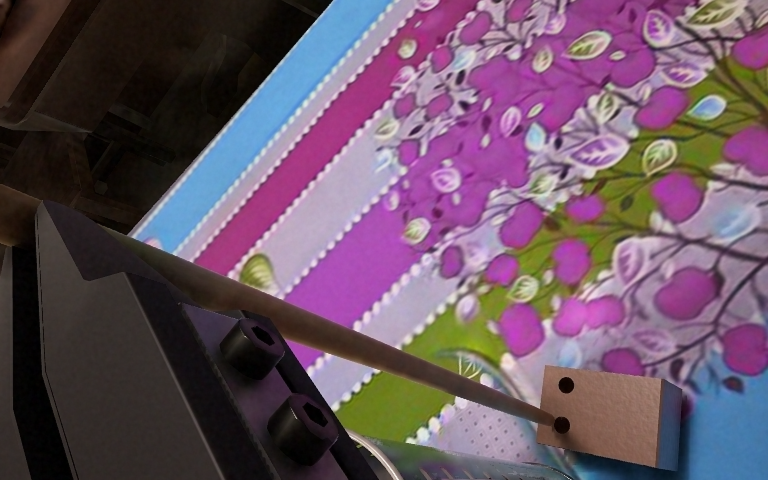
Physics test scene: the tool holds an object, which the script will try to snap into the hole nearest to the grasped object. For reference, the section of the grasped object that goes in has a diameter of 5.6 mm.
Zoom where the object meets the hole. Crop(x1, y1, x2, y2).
crop(490, 380, 590, 480)
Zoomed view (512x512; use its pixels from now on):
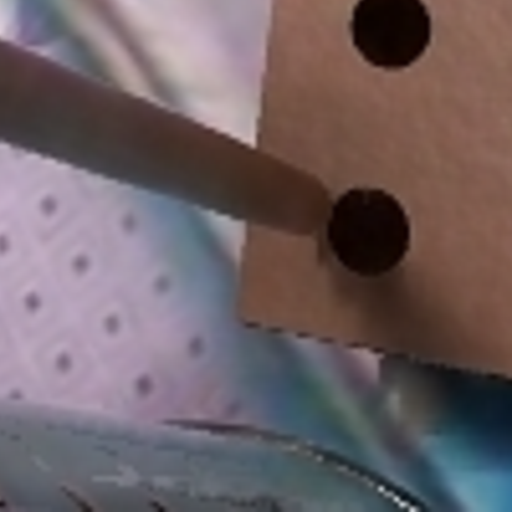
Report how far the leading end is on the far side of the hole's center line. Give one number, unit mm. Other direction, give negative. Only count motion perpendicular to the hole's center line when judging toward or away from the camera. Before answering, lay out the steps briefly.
Leading end at (312, 208), hole at (368, 230)
Gap along the axis ≈ 3.6 mm
Pushed straight in, it lands at (330, 213)
Its miss has a component of 40.2 px away from the camera
Scale that way ≈ 12.22 px/mm
Offset = 40.2 / 12.22 = 3.3 mm
Answer: 3.3
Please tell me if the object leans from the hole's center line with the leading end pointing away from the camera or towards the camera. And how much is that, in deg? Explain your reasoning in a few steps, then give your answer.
If it were straight, the object would be seen about 23° from end-on
It's seen about 19° from end-on
Its rear end leans 23 - 19 = 4° towards the camera, so its leading end points away from the camera
Answer: away, 4°
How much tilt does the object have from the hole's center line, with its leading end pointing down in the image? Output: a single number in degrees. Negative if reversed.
2
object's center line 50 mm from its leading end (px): (67, 116)
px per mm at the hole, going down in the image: 12.9
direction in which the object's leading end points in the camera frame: [0.54, 0.35, 0.77]
